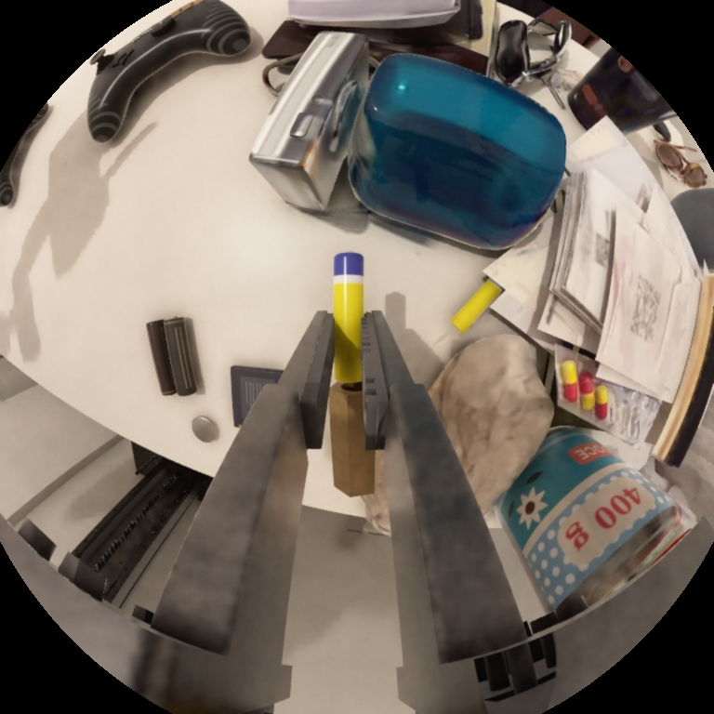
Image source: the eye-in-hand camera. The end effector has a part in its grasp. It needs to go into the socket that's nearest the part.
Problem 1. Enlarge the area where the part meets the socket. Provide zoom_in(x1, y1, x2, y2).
zoom_in(290, 260, 450, 420)
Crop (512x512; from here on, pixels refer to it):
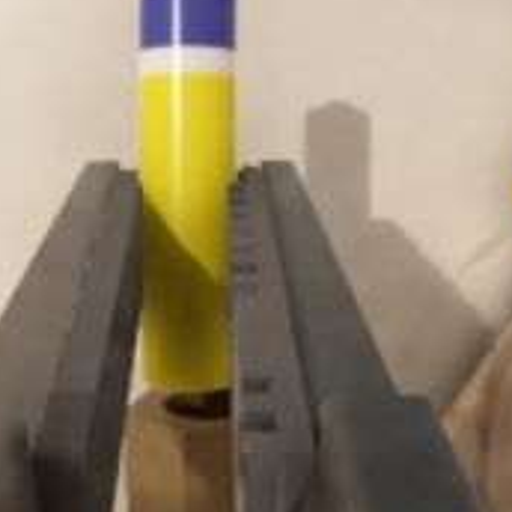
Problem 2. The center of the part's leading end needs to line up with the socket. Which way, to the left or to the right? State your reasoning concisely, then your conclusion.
Leading end at (188, 384), socket at (210, 403)
Gap along the axis ≈ 3.4 mm
Pushed straight in, it lands at (188, 414)
Its miss has a component of 21.5 px to the left
Scale that way ≈ 9.0 px/mm
Offset = 21.5 / 9.0 = 2.4 mm
Final answer: Right
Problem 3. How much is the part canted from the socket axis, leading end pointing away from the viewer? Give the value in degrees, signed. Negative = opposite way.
-4
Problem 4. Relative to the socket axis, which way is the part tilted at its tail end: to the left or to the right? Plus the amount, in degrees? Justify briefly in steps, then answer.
Leading end at (188, 384)
30 mm back along its center line: (187, 103)
If it were straight, that would be at (183, 102)
The difference has a component of 4.3 px to the right
At about 9.66 px/mm, that's 4.3 / 9.66 = 0.4 mm
Its tail end leans asin(0.4 / 30) = 1° that way, so its leading end points to the left
Final answer: 1° right
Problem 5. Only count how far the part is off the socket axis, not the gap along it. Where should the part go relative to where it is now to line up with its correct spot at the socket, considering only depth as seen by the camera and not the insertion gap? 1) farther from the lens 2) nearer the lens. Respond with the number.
1
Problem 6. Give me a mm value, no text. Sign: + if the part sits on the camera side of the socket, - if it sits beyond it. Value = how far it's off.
3.7
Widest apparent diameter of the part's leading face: 95 px
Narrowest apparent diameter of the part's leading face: 22 px
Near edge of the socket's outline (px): (210, 419)
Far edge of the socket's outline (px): (209, 388)
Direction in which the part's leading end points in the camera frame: [0.00, 0.99, 0.15]
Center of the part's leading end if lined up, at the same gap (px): (209, 374)
